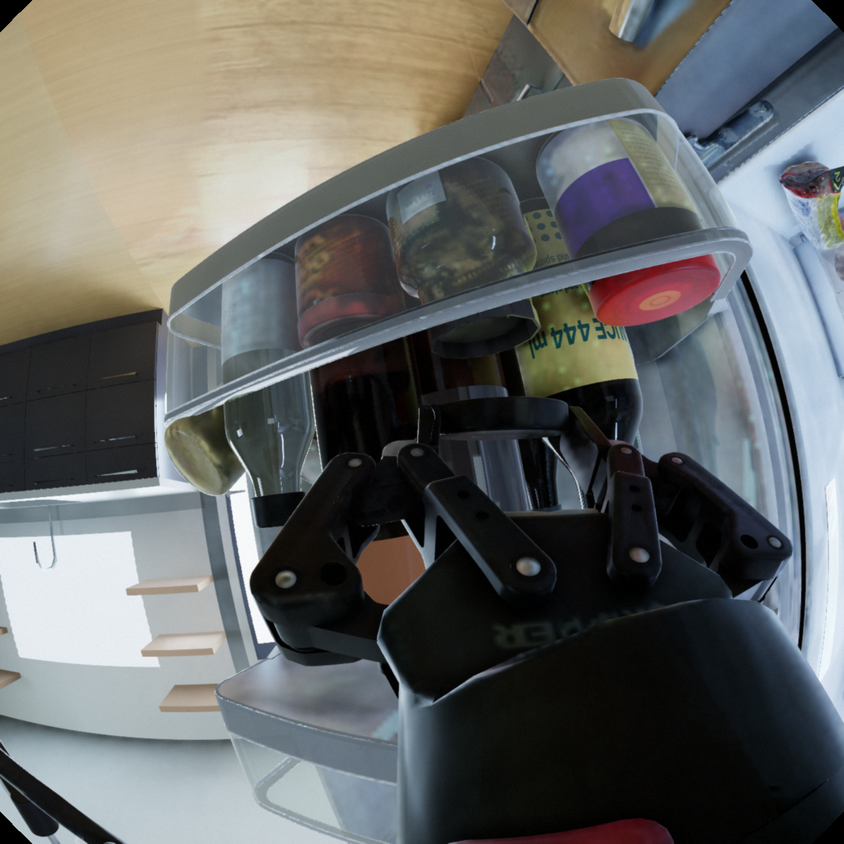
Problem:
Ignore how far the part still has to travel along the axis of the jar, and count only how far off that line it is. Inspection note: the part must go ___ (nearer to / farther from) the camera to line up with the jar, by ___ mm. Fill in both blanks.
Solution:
Farther from, 5.4 mm
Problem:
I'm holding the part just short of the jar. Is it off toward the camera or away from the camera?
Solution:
It's off toward the camera.
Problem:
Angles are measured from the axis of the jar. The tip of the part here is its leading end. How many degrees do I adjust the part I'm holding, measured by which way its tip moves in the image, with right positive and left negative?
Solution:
-8.8°
